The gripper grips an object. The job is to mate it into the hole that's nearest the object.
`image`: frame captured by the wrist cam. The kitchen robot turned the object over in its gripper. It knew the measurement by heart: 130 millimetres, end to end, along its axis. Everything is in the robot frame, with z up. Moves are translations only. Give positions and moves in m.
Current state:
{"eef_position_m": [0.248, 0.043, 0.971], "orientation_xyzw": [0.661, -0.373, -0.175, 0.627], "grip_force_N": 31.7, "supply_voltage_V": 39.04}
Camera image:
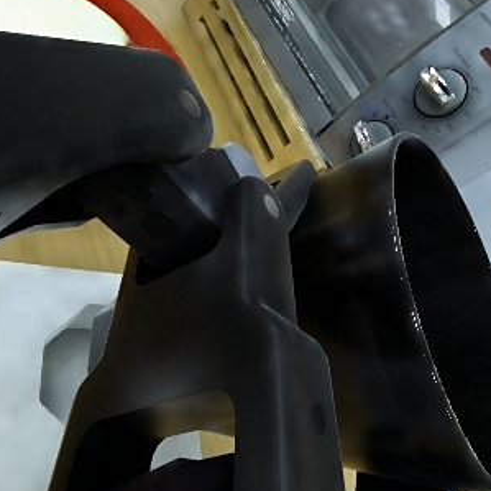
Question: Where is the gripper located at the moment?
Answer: [0.248, 0.043, 0.971]

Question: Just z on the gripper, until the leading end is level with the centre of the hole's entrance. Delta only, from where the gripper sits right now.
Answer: [0.000, 0.000, -0.014]
